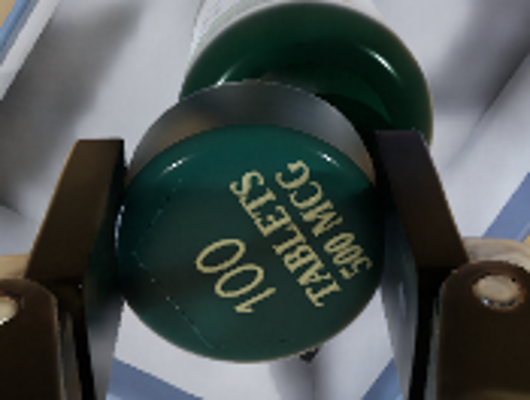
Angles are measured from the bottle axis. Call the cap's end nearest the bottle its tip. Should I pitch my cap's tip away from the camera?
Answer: Yes.
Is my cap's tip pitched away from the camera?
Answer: No.
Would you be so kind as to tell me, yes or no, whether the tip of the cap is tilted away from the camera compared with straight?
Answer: No
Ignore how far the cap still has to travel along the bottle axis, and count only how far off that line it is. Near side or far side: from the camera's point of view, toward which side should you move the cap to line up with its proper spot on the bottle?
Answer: Far side
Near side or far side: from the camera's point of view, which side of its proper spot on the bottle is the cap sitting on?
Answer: Near side
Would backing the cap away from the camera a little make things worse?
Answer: No
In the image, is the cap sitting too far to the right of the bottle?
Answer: No
